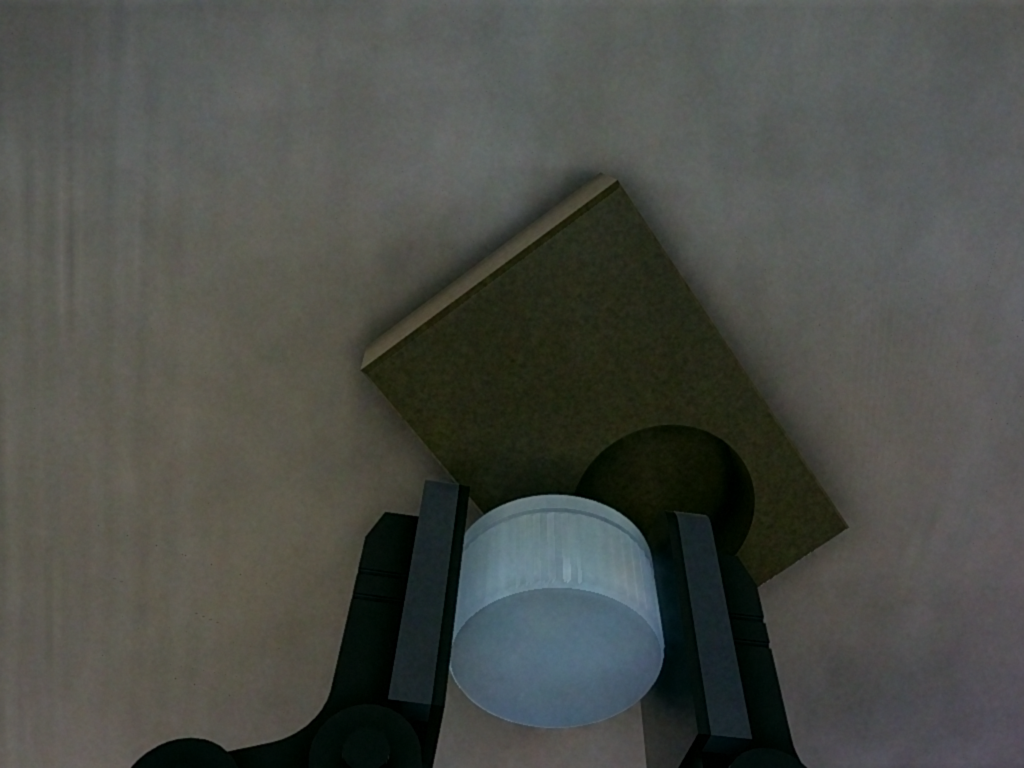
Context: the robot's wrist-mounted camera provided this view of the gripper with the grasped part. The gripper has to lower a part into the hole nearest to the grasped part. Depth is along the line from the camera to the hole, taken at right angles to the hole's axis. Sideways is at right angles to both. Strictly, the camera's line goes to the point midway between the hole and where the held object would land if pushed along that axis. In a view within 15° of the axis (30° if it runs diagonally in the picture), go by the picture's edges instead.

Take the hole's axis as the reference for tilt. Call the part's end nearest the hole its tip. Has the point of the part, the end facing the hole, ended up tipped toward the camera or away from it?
Toward the camera
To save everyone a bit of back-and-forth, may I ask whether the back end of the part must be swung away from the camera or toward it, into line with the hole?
Toward
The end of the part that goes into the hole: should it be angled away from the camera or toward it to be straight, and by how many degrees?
Away from the camera, 12°
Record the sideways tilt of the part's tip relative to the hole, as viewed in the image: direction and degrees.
Right, 11°
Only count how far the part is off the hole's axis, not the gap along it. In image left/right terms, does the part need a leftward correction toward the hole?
No
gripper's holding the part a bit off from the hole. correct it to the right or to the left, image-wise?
to the right
